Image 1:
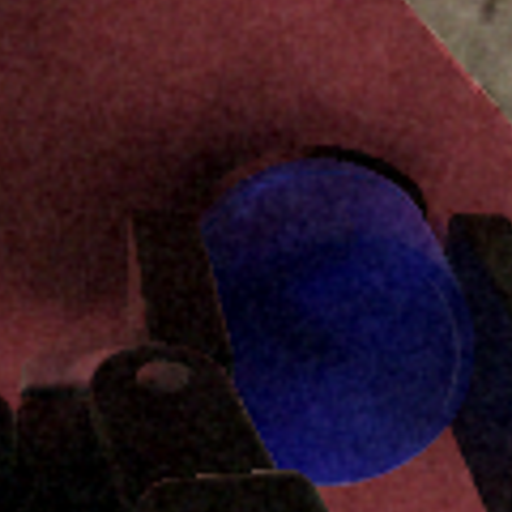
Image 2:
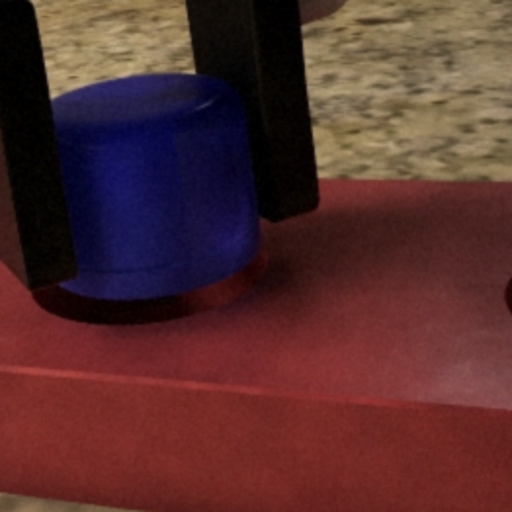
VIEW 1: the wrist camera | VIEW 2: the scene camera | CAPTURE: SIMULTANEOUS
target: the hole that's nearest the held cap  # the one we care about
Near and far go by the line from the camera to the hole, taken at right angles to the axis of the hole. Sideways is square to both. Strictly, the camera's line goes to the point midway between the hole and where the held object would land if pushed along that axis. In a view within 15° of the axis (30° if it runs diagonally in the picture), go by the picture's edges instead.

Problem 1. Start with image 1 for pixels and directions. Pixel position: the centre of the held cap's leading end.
[308, 280]
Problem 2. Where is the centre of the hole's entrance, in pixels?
[310, 282]
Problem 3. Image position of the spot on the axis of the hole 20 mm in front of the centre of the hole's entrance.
[335, 360]
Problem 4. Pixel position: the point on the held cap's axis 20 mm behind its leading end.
[336, 361]
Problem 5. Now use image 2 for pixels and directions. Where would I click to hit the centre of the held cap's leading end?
[155, 253]
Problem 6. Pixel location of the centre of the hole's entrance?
[148, 270]
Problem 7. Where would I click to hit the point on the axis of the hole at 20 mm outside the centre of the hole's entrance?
[130, 139]
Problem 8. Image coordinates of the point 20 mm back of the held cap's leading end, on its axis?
[135, 120]
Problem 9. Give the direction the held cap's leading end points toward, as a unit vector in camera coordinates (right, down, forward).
[0.13, 0.92, 0.37]
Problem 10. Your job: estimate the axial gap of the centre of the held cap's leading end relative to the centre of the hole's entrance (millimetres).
3 mm
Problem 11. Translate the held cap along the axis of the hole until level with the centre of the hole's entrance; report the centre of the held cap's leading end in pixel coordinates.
[158, 272]
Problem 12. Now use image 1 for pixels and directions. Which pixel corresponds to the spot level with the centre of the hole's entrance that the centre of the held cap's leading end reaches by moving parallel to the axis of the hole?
[304, 270]
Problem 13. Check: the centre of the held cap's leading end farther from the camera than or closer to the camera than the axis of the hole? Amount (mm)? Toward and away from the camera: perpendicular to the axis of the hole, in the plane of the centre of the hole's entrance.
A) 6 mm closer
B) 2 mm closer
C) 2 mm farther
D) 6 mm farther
B
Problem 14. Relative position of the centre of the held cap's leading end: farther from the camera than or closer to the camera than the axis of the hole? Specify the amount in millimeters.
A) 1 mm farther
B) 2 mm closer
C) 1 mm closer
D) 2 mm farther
B
